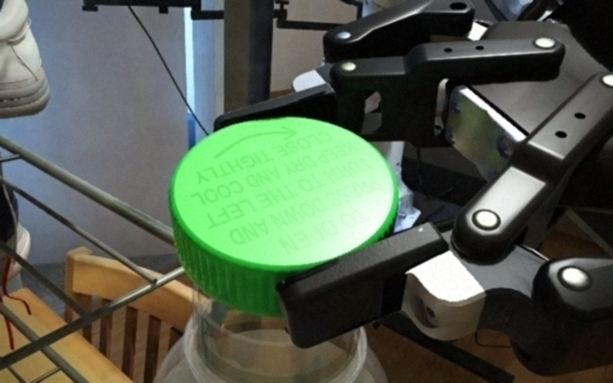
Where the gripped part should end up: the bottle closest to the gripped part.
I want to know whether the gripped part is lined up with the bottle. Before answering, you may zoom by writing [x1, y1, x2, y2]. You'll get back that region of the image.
[140, 43, 480, 383]
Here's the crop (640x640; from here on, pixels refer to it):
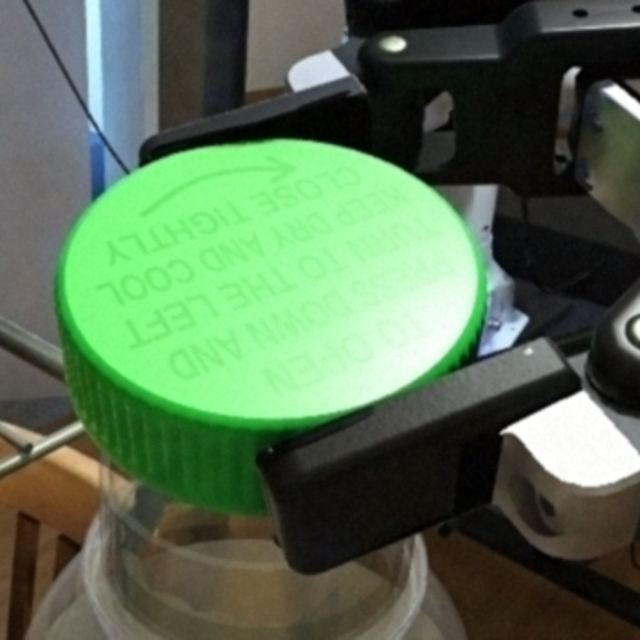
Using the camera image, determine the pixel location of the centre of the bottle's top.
[263, 457]
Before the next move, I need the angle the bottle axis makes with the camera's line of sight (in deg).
55
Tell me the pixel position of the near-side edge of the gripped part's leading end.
[265, 519]
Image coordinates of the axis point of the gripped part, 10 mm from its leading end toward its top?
[273, 292]
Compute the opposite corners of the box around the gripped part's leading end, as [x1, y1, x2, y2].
[66, 213, 473, 519]
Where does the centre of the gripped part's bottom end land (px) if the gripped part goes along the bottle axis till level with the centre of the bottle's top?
[266, 456]
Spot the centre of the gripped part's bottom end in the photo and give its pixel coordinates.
[272, 340]
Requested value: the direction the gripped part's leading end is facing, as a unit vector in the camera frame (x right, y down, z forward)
[-0.04, 0.73, 0.69]
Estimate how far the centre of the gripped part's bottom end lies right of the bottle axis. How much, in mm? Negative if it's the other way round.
0.5
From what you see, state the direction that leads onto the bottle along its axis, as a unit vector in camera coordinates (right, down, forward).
[-0.07, 0.92, 0.39]
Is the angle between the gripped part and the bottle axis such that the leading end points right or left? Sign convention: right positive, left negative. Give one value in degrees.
2
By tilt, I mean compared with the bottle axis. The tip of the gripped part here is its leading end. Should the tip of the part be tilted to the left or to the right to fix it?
The tip should be tilted to the left.
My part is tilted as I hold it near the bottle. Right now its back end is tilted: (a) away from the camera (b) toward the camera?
b
